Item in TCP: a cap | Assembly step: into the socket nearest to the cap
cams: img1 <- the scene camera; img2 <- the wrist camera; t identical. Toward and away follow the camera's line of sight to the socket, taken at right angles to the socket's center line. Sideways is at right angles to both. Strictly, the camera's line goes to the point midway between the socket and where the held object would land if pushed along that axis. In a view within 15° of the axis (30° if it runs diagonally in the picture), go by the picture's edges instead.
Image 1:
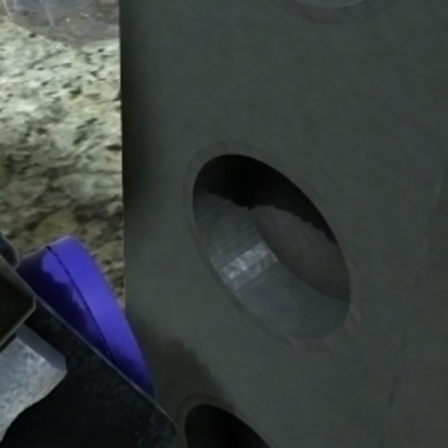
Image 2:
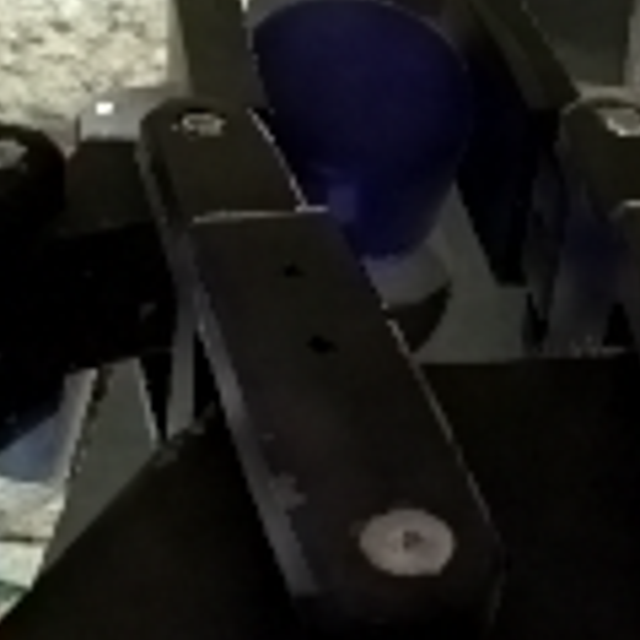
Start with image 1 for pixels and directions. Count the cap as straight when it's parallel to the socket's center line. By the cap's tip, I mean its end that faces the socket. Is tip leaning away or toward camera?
toward
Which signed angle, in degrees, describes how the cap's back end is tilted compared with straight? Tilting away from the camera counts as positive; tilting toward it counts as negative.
+17°
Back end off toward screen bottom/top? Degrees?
Toward screen top, 7°
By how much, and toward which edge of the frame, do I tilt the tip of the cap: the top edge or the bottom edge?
7° toward the top edge
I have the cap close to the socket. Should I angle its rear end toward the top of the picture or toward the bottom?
Bottom
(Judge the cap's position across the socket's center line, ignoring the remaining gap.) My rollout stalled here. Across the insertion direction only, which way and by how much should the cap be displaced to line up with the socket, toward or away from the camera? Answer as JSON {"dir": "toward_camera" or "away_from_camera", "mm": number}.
{"dir": "toward_camera", "mm": 1.0}
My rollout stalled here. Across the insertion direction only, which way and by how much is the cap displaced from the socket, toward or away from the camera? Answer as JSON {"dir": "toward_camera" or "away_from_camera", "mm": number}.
{"dir": "away_from_camera", "mm": 1.0}
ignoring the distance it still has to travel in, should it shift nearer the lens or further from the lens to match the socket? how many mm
nearer the lens, 1.0 mm
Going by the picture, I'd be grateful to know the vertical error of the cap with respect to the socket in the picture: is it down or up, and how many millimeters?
Up, 4.5 mm
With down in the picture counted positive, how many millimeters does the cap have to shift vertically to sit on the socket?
4.5 mm
